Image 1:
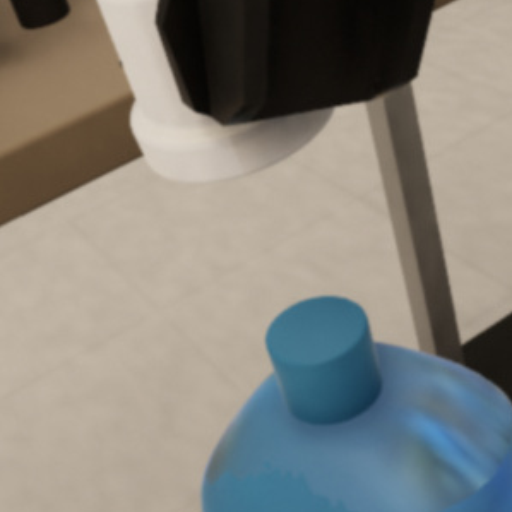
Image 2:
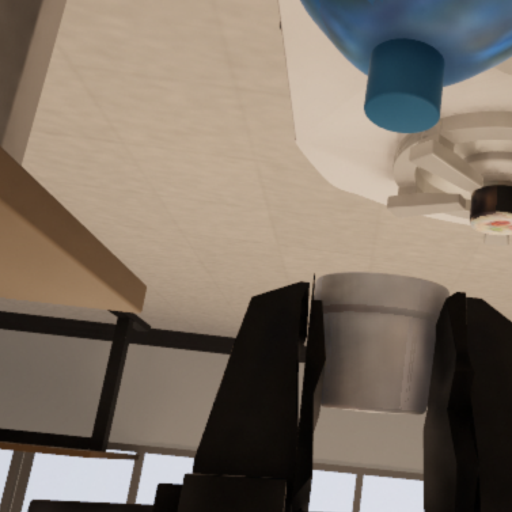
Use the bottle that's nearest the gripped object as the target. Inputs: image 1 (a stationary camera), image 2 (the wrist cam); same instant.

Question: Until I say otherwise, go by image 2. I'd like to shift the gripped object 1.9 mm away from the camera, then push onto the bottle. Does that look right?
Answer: Not yet. That move goes the wrong way. Swing the gripped object's tail end 5.1° toward the camera, pivoting on its leading end. Move the gripped object 1.9 mm toward the camera. Then guide it straight on.
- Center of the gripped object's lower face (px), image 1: [241, 123]
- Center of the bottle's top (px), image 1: [315, 327]
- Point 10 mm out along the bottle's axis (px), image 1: [299, 273]
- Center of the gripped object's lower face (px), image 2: [383, 285]
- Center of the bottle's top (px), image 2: [401, 115]
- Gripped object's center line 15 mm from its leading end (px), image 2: [376, 364]
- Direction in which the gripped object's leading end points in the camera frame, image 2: [0.08, -0.98, 0.18]
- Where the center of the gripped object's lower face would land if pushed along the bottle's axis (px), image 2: [401, 120]
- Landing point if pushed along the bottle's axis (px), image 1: [305, 334]
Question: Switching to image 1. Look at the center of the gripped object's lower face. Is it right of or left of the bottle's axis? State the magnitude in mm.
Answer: 1.7 mm left
